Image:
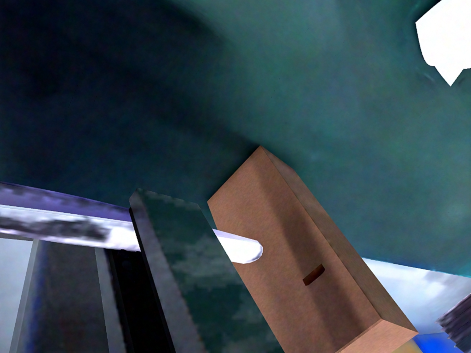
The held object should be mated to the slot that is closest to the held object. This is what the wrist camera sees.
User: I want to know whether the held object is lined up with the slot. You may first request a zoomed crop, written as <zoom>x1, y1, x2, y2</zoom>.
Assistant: <zoom>210, 190, 370, 350</zoom>
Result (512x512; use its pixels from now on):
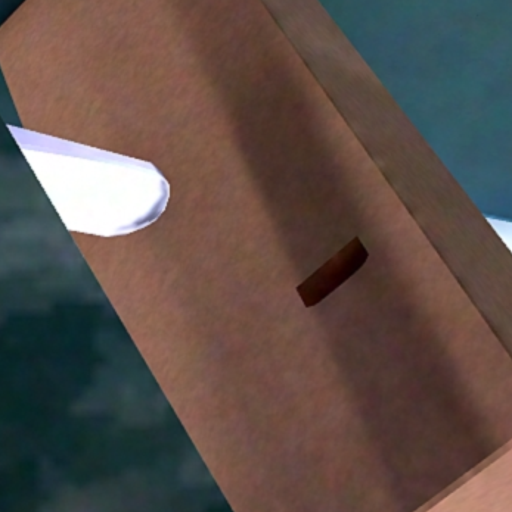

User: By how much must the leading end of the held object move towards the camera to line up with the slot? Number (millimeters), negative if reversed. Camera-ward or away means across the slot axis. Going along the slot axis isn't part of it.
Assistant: 6

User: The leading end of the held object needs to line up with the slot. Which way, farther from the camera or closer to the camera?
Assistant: Closer

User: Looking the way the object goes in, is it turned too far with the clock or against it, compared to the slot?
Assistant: Against it

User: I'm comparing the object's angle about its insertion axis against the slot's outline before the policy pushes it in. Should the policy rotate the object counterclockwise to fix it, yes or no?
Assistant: No.

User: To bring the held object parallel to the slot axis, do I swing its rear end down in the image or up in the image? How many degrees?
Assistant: 8° up

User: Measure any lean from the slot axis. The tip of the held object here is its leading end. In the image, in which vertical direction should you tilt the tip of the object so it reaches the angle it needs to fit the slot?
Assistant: Down

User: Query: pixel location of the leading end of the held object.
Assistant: (155, 206)

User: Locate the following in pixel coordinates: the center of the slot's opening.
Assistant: (332, 273)

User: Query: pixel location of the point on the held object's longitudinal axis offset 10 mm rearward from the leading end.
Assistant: (96, 195)

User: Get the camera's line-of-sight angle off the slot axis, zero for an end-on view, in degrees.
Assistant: 34

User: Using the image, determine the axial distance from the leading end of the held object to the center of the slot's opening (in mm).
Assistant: 30

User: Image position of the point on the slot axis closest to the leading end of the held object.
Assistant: (192, 213)

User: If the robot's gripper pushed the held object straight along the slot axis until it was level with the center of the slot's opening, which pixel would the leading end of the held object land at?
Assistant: (296, 266)
